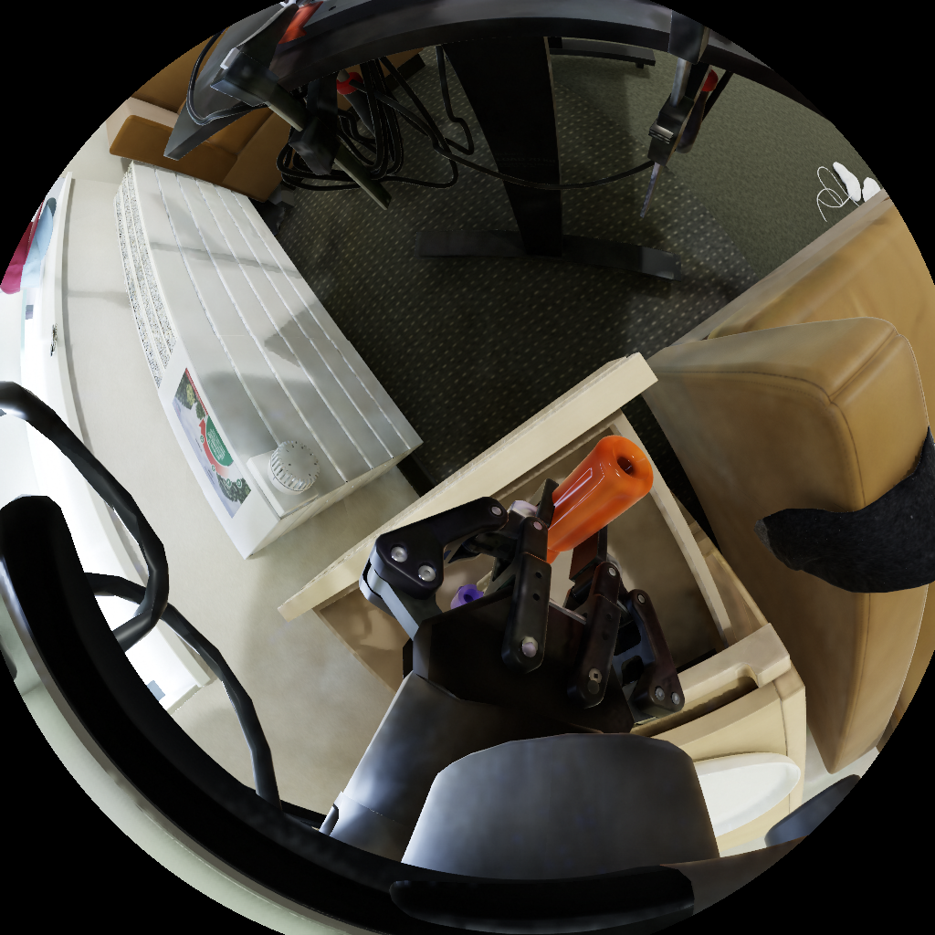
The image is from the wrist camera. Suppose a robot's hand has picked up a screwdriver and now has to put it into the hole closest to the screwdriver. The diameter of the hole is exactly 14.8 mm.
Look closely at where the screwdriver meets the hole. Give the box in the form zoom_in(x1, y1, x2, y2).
zoom_in(420, 540, 520, 640)
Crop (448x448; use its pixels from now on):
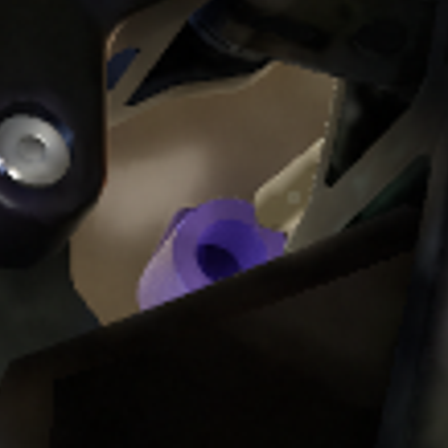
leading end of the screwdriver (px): [256, 223]
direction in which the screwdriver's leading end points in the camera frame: [-0.31, 0.56, 0.77]
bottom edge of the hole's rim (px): [231, 287]
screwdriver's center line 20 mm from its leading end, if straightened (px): [282, 195]
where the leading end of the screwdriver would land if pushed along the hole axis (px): [224, 258]
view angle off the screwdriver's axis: 25°
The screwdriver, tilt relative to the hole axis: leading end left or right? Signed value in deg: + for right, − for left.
-7
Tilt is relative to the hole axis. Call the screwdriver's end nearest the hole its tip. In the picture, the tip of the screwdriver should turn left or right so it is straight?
right
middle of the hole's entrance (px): [231, 253]
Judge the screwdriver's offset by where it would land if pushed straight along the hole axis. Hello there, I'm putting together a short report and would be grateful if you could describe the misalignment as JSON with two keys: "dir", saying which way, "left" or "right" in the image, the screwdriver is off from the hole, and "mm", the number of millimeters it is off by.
{"dir": "left", "mm": 1.5}
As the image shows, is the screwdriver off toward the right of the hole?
No
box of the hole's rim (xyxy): [195, 219, 266, 287]
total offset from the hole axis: 1.8 mm
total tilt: 7°
